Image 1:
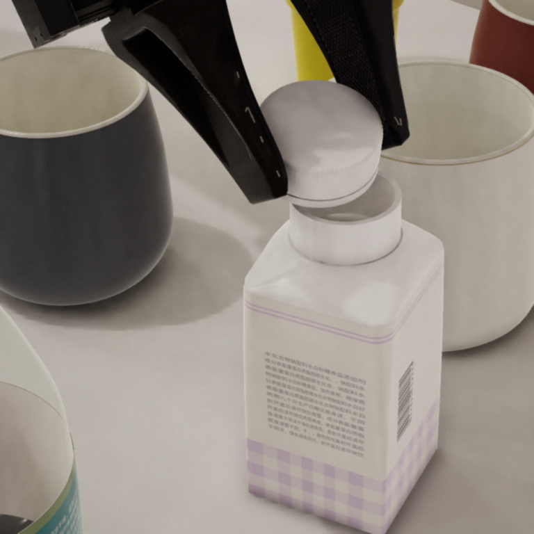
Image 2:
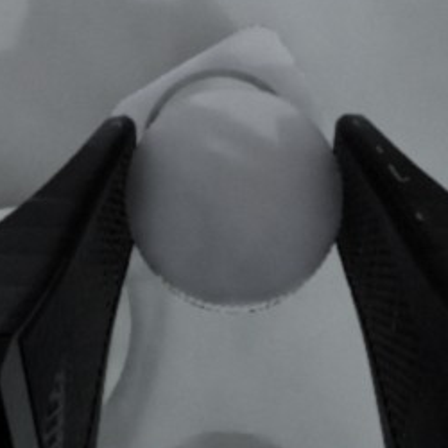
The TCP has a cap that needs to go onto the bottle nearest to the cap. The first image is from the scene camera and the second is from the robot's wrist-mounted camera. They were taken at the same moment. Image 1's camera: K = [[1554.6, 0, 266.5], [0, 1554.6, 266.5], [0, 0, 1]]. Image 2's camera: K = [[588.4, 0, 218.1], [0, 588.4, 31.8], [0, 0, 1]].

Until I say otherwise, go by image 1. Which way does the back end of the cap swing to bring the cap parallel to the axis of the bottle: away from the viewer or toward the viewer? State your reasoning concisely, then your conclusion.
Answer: Leading end at [314, 158]
10 mm back along its center line: [317, 138]
If it were straight, that would be at [314, 132]
The difference has a component of 4.5 px toward the viewer
At about 1.56 px/mm, that's 4.5 / 1.56 = 2.9 mm
Its back end leans asin(2.9 / 10) = 17° that way, so its leading end points away from the viewer
Final answer: Away
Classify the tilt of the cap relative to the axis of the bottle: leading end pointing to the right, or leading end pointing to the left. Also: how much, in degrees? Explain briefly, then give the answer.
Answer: Leading end at [314, 158]
10 mm back along its center line: [317, 138]
If it were straight, that would be at [314, 132]
The difference has a component of 2.7 px to the right
At about 3.08 px/mm, that's 2.7 / 3.08 = 0.9 mm
Its back end leans asin(0.9 / 10) = 5° that way, so its leading end points to the left
Final answer: Left, 5°
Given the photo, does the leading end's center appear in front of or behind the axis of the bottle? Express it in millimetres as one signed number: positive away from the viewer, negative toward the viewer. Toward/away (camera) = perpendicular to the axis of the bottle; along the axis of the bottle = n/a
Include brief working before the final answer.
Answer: Leading end at [314, 158], bottle at [345, 193]
Gap along the axis ≈ 8.9 mm
Pushed straight on, it lands at [315, 181]
Its miss has a component of 12.3 px away from the viewer
Scale that way ≈ 1.62 px/mm
Offset = 12.3 / 1.62 = 7.6 mm
Final answer: 7.6
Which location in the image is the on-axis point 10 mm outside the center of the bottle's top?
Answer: [345, 167]
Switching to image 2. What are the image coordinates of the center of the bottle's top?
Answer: [219, 147]
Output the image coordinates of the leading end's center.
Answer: [232, 204]
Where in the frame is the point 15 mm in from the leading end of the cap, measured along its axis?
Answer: [233, 187]
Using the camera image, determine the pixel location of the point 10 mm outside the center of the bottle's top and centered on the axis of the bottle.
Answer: [214, 147]
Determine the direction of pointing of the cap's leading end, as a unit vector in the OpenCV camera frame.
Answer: [0.01, 0.47, 0.88]
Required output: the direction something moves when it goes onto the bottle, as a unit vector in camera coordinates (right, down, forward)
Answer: [0.11, 0.19, 0.98]
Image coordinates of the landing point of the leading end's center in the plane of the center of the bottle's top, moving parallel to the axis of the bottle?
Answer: [236, 200]
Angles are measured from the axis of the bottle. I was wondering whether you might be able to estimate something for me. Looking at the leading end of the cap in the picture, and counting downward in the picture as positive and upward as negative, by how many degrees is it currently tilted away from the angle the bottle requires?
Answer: +17°
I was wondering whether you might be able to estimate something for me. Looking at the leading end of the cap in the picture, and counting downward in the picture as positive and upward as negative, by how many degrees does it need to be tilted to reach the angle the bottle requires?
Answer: -17°
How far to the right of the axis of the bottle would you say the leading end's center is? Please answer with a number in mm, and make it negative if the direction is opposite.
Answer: 3.9
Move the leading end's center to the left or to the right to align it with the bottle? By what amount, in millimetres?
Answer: Left, 3.9 mm
